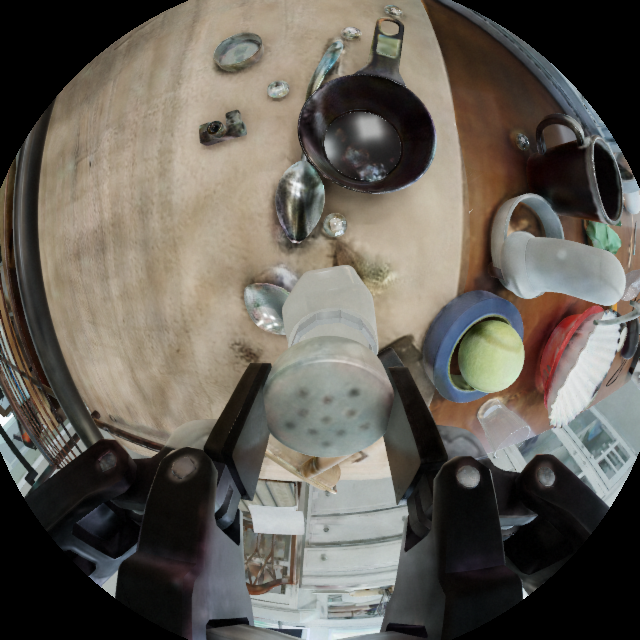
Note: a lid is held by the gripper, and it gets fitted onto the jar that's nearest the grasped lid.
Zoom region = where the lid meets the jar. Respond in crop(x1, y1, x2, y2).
crop(220, 260, 420, 460)
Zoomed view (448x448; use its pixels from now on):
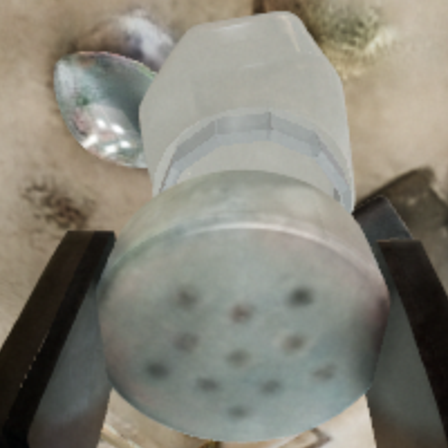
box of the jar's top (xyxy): [155, 129, 352, 300]
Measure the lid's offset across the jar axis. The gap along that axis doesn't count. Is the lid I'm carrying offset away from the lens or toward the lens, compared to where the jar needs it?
It's offset away from the lens.
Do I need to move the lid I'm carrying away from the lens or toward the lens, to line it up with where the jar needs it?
I need to move it toward the lens.
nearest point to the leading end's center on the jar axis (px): (255, 272)
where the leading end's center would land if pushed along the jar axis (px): (241, 236)
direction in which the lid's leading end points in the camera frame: [0.03, -0.31, 0.95]
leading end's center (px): (240, 286)
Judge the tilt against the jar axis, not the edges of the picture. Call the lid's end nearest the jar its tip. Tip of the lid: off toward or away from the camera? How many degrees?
Away, 3°
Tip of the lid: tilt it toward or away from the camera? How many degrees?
Toward, 3°
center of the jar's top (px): (254, 223)
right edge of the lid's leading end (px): (371, 281)
